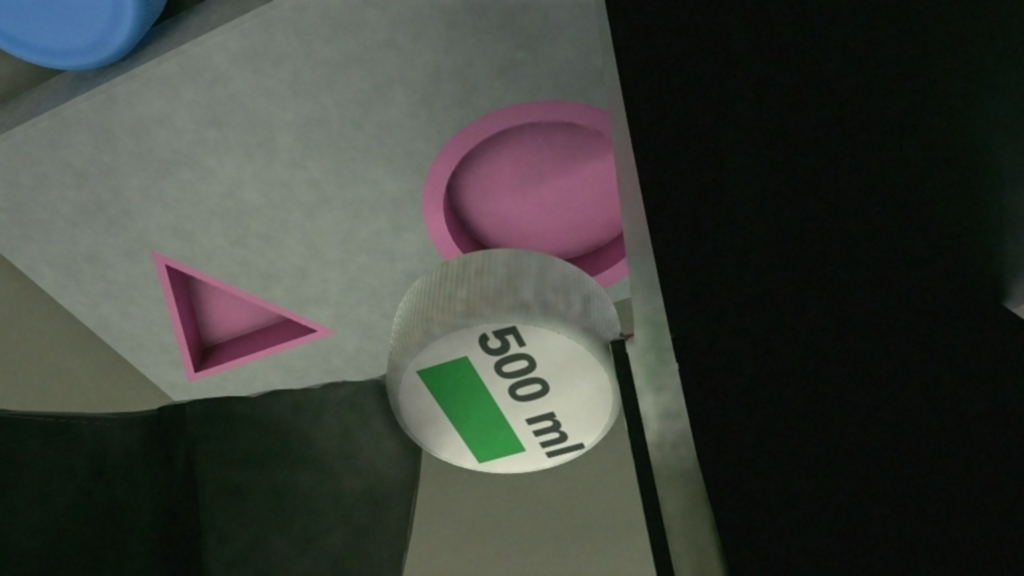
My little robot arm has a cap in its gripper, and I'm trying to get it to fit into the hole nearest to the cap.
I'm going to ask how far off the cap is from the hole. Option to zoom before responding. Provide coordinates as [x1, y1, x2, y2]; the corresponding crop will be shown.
[220, 10, 720, 510]
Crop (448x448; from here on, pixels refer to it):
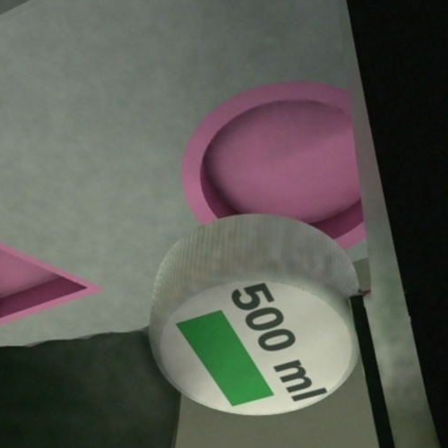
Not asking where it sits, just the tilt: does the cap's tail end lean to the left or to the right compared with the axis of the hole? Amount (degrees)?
0.0 deg
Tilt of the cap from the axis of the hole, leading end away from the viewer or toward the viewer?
Away
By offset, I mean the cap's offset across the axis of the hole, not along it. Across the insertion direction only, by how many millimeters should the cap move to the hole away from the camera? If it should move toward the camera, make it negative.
+4.7 mm
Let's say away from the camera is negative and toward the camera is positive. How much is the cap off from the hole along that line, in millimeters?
+4.7 mm
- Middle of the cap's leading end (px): [256, 295]
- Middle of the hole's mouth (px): [293, 179]
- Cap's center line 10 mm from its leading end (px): [256, 340]
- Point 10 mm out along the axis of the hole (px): [294, 212]
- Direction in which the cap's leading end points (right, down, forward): [0.01, -0.63, 0.78]
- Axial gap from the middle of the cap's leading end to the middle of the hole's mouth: 35.9 mm
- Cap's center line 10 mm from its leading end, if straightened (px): [256, 344]
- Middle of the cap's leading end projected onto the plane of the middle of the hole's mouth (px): [258, 161]
